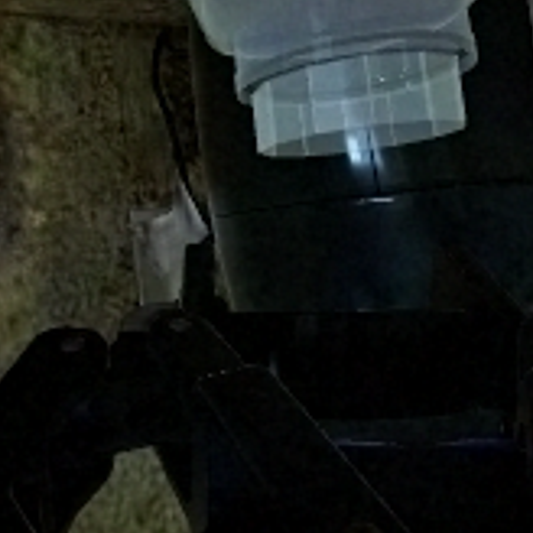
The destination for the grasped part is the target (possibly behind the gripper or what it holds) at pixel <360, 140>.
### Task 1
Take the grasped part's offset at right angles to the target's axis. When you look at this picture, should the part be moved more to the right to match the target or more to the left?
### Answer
right

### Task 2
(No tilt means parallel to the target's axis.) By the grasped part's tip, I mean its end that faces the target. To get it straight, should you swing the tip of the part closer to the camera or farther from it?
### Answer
closer

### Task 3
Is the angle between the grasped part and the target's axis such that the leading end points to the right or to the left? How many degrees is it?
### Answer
4° right

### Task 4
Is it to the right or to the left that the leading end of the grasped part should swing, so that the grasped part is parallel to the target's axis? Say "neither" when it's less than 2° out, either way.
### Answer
Left

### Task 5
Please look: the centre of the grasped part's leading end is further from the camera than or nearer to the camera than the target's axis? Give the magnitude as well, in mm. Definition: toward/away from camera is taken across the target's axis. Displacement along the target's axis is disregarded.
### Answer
Can't tell exactly from this view: somewhere between 19.0 mm nearer and 8.0 mm further. I'd look again from closer, or from another side.
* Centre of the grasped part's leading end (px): (335, 312)
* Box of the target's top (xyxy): [260, 119, 466, 157]
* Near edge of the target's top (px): (362, 125)
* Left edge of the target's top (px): (259, 154)
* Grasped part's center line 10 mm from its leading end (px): (337, 358)
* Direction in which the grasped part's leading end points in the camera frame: [-0.01, -0.98, 0.20]
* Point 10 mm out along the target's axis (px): (365, 181)
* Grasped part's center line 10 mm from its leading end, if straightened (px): (340, 357)
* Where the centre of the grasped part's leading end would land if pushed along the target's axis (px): (314, 141)
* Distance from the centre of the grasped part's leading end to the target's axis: 14.7 mm
